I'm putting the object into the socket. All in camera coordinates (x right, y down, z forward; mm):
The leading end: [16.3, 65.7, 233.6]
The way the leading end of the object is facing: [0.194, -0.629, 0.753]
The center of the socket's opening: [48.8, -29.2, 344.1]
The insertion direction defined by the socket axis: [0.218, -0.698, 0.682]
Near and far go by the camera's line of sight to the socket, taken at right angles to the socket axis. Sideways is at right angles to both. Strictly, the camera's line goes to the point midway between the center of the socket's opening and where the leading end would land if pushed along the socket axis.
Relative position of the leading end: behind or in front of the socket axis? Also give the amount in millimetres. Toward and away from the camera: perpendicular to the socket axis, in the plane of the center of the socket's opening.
In front, 12.7 mm
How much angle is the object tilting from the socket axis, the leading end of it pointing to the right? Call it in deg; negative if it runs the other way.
-1.1
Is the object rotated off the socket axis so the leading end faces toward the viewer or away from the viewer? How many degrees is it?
Away, 5.7 degrees
